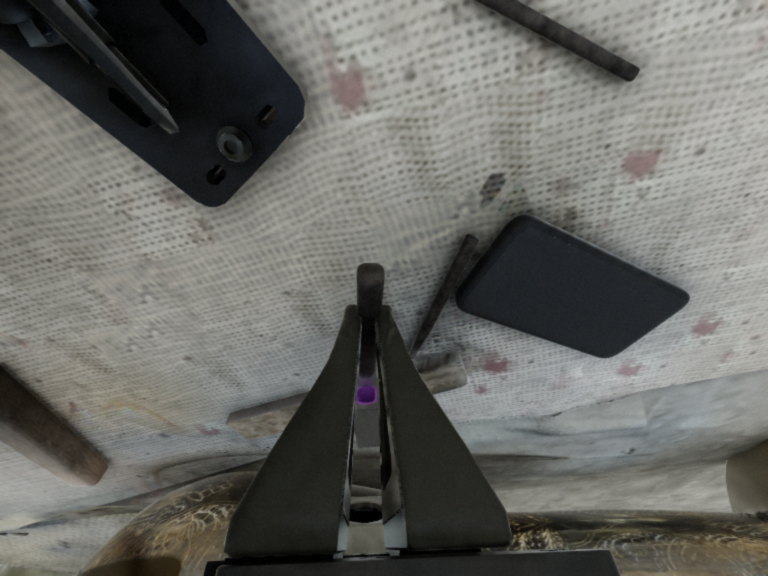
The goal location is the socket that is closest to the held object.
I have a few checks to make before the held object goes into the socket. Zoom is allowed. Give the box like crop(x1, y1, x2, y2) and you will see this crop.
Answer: crop(320, 330, 420, 430)
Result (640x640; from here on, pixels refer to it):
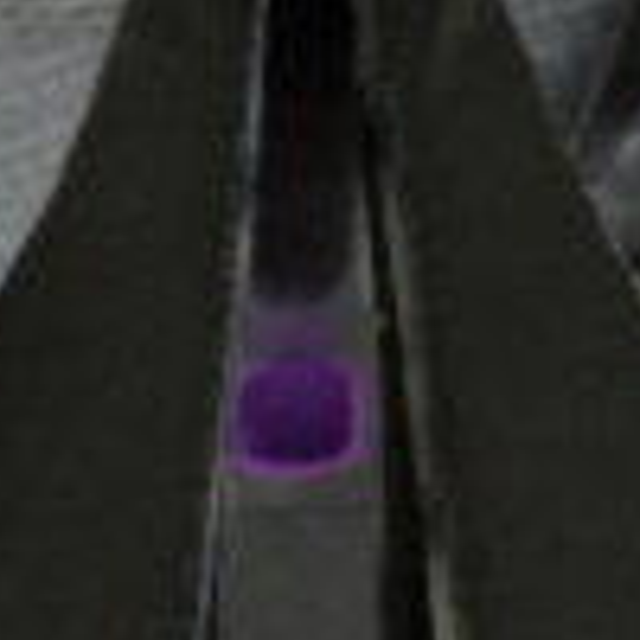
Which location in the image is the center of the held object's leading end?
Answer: [291, 353]
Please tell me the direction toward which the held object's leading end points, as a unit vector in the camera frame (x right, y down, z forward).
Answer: [-0.06, 0.63, 0.77]
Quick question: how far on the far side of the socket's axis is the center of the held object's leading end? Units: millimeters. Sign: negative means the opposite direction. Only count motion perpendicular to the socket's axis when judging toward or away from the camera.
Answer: 2.8
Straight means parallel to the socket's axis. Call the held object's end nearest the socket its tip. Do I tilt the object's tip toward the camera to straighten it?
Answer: Yes.
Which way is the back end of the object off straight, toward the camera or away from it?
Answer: Toward the camera, by 13°.
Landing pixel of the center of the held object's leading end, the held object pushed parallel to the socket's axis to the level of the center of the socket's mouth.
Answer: [295, 385]
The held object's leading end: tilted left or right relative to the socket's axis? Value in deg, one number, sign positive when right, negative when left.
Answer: -4
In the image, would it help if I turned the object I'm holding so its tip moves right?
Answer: Yes
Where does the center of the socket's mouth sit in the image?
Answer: [296, 413]
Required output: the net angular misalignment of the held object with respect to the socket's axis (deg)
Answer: 13°
